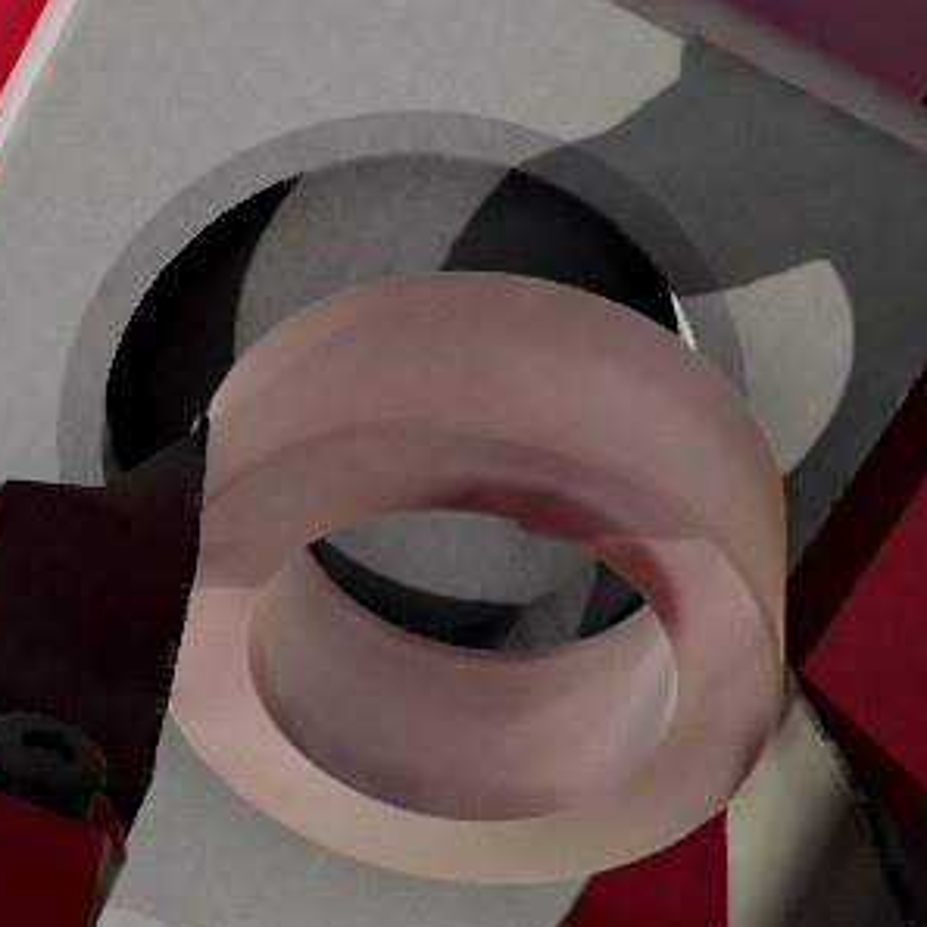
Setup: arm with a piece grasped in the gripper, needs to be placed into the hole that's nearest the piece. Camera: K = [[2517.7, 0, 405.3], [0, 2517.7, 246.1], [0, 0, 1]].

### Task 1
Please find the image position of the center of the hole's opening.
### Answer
[406, 439]
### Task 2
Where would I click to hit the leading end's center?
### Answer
[487, 506]
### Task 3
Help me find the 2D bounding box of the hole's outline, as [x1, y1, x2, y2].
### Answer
[103, 154, 706, 701]
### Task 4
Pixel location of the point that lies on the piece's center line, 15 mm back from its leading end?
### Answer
[463, 656]
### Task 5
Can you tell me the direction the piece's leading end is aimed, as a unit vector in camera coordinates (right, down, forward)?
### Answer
[0.13, -0.58, 0.81]
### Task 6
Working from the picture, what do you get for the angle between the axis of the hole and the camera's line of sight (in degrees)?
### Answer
26°
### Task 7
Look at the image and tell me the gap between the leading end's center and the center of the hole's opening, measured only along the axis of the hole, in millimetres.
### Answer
11.2 mm
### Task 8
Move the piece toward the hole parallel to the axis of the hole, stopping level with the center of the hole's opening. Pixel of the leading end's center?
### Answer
[469, 438]
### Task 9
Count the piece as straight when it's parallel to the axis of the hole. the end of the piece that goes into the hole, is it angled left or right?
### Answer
right
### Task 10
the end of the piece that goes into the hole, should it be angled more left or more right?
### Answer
left
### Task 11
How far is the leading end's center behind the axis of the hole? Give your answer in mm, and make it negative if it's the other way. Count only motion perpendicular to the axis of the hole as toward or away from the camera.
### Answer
1.0
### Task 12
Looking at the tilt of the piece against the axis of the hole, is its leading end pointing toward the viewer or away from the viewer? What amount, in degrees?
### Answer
Toward, 12°
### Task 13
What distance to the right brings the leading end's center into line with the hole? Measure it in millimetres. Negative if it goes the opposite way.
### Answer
-4.7
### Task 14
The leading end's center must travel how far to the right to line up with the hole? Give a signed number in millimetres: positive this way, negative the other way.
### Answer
-4.7
